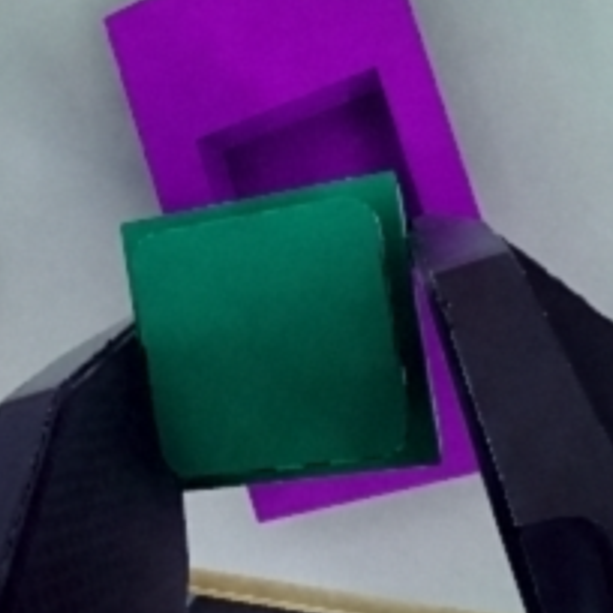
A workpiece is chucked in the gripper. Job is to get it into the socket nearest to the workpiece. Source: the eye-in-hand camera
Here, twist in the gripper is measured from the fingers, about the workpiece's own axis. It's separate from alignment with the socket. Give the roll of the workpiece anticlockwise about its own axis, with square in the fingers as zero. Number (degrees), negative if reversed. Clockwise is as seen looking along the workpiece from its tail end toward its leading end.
-8
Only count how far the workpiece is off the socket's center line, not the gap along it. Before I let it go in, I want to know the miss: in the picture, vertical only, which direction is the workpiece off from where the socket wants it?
Down
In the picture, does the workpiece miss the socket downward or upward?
It misses downward in the picture.
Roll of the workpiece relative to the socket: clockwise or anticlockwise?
Clockwise
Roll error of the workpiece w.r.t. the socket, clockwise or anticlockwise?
Clockwise
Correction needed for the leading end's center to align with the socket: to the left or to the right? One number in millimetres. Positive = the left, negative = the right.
4
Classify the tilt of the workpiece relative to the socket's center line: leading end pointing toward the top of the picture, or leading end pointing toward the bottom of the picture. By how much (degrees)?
1° down
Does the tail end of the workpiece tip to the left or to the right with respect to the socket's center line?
Right
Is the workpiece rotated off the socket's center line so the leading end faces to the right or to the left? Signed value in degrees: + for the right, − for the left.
-4
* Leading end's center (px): (300, 329)
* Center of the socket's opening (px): (311, 197)
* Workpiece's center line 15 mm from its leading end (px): (279, 336)
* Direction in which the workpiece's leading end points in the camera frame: [0.24, -0.01, 0.97]
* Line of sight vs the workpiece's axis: 10°
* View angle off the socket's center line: 14°
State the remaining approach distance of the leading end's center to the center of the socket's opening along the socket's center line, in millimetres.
Hard to tell when looking along the axis: roughly 15 to 29 mm. A look from the side would settle it.
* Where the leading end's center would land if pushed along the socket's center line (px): (335, 317)
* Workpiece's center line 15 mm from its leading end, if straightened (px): (269, 339)
